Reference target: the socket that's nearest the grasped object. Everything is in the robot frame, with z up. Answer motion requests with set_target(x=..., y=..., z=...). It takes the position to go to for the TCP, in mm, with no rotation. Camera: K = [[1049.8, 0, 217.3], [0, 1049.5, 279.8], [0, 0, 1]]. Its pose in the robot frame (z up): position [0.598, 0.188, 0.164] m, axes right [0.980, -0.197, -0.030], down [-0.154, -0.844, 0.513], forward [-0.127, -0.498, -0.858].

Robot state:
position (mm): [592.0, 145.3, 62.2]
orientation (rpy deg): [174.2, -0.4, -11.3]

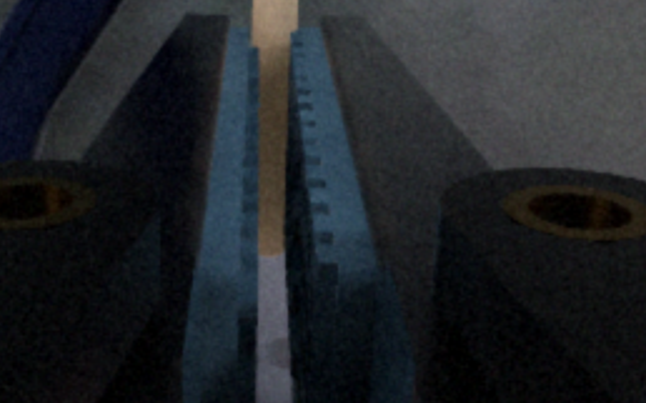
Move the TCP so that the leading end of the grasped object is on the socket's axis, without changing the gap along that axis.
set_target(x=594.7, y=144.8, z=62.2)
